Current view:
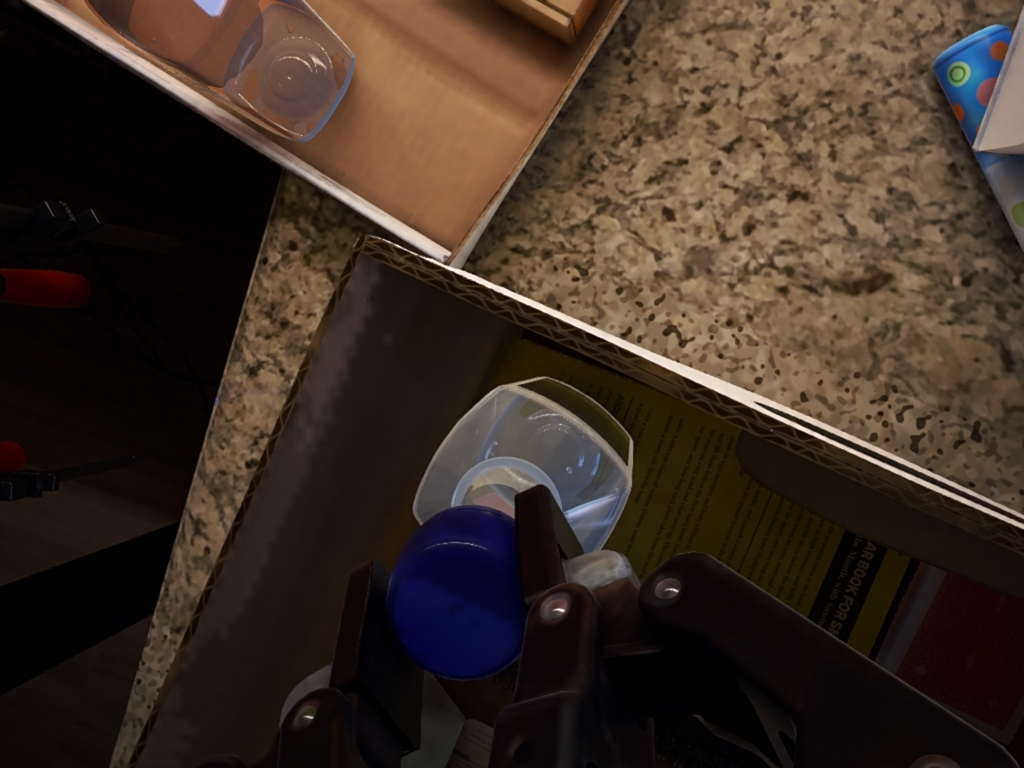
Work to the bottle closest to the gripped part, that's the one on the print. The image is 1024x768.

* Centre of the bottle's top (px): (495, 525)
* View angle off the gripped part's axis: 23 degrees
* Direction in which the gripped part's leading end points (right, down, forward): [0.08, -0.16, 0.98]
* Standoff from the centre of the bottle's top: 46.6 mm
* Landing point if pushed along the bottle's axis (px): (506, 526)
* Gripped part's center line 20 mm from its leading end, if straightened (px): (454, 596)

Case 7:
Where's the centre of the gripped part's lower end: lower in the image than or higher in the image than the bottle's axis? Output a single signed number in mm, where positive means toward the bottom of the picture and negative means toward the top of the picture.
0.1

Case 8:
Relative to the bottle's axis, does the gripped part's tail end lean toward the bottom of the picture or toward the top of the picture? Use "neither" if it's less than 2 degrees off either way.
Down

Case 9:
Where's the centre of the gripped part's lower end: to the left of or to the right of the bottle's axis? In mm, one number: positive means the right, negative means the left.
3.2

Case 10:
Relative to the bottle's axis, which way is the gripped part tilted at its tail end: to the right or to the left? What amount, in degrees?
Right, 4 degrees

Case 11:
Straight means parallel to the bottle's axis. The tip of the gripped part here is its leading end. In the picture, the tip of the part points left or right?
left
